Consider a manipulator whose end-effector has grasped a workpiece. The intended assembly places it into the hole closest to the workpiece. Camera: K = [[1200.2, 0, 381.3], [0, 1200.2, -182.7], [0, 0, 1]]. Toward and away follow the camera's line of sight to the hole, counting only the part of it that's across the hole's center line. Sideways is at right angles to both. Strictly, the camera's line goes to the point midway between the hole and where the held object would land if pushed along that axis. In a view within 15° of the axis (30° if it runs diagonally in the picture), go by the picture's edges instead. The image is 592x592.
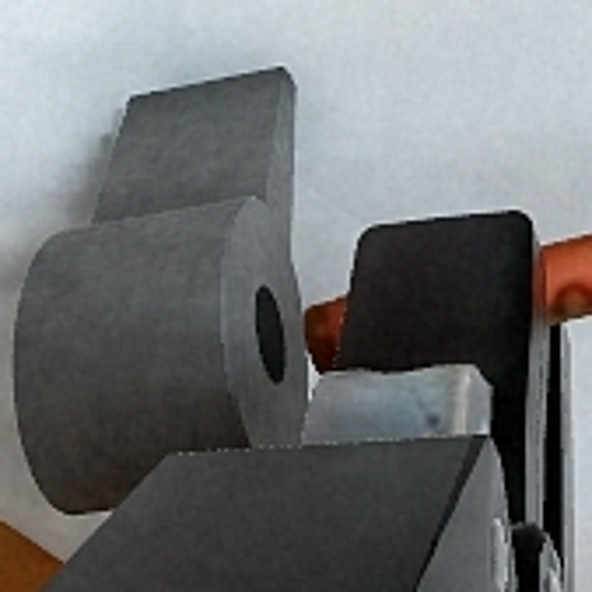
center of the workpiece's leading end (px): (313, 343)
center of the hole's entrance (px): (270, 334)
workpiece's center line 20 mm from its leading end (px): (470, 304)
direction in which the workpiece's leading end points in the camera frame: [-0.96, 0.27, 0.09]
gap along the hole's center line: 6 mm
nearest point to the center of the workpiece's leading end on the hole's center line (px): (319, 326)
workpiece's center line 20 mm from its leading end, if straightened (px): (473, 317)
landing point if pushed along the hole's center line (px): (263, 351)
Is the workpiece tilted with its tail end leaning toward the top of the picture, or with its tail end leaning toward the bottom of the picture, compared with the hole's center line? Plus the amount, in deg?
4 degrees up
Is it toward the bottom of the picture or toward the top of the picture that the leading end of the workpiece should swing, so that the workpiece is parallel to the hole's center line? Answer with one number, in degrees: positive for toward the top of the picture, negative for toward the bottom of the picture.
4
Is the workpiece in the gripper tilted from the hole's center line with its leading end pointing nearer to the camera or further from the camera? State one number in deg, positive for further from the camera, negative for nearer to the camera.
-1
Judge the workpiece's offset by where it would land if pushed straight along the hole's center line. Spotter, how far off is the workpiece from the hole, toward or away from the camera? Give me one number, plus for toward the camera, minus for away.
+4 mm
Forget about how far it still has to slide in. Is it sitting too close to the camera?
Yes
